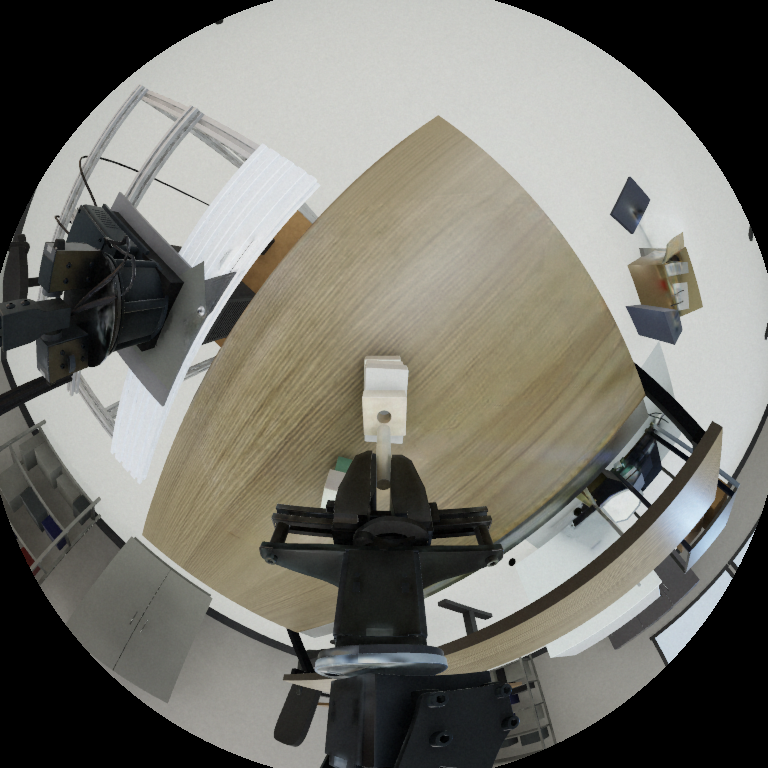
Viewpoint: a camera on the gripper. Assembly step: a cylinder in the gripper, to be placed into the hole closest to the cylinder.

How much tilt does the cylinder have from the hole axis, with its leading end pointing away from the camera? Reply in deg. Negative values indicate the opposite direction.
-10

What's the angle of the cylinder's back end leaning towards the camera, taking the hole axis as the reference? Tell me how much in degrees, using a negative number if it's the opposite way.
-10

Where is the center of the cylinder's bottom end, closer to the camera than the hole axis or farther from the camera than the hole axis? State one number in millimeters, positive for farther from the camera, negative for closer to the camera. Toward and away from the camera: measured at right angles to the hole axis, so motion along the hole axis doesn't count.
4.9

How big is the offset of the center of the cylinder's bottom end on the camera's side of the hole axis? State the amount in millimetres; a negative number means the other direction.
-4.9
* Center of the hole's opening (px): [384, 417]
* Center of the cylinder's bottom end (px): [383, 429]
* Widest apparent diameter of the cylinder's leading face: 13 px
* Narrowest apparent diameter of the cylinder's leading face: 11 px
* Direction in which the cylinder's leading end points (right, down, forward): [0.00, -0.46, 0.89]
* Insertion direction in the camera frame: [0.01, -0.30, 0.95]
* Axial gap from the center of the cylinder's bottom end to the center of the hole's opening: 9.1 mm
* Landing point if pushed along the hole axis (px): [383, 423]
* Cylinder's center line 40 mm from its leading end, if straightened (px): [383, 463]
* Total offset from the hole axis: 4.9 mm
